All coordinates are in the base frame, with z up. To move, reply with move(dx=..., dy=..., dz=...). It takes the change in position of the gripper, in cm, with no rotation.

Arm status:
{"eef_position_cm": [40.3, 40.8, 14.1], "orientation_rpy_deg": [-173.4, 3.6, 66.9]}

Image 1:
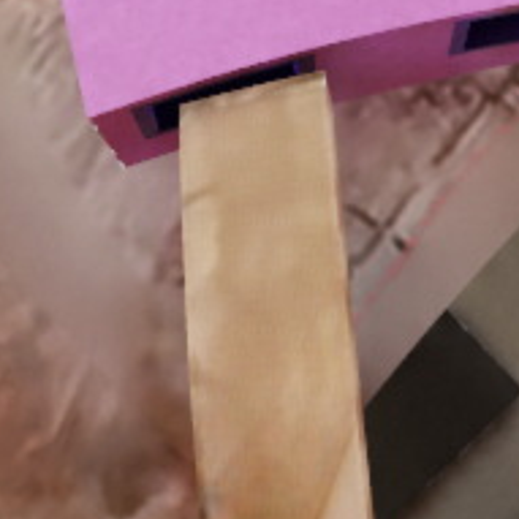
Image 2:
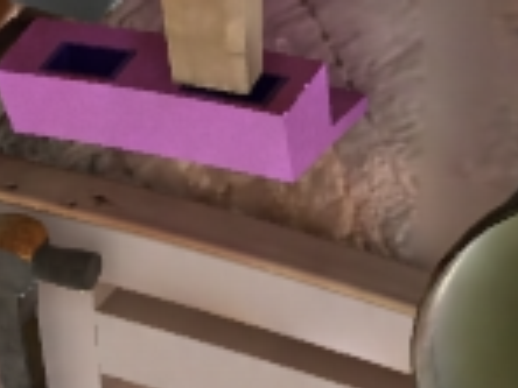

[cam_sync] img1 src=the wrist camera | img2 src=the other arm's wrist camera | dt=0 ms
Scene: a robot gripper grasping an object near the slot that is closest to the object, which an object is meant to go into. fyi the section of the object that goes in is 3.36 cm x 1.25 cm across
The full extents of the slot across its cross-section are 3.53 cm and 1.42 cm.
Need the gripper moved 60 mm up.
move(dx=0.0, dy=0.0, dz=6.0)

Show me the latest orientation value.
[-173.4, 3.6, 66.9]
